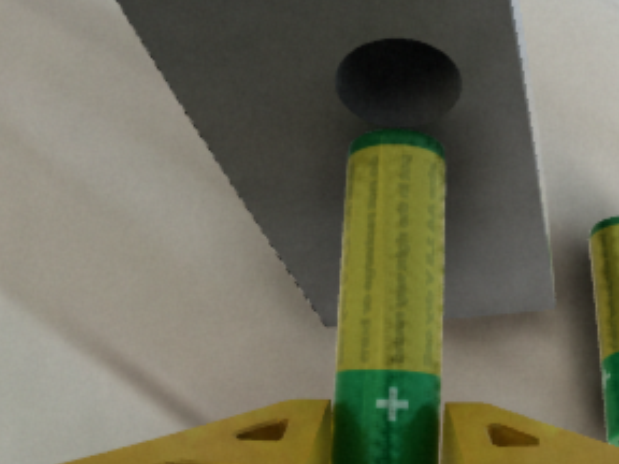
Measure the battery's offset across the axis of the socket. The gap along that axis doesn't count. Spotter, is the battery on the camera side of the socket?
No

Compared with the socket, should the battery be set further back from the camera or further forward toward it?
Further forward

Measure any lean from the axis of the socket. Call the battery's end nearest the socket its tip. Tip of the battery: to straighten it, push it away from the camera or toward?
Away

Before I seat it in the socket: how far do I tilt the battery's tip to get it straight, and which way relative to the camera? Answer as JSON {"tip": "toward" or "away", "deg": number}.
{"tip": "away", "deg": 15.7}
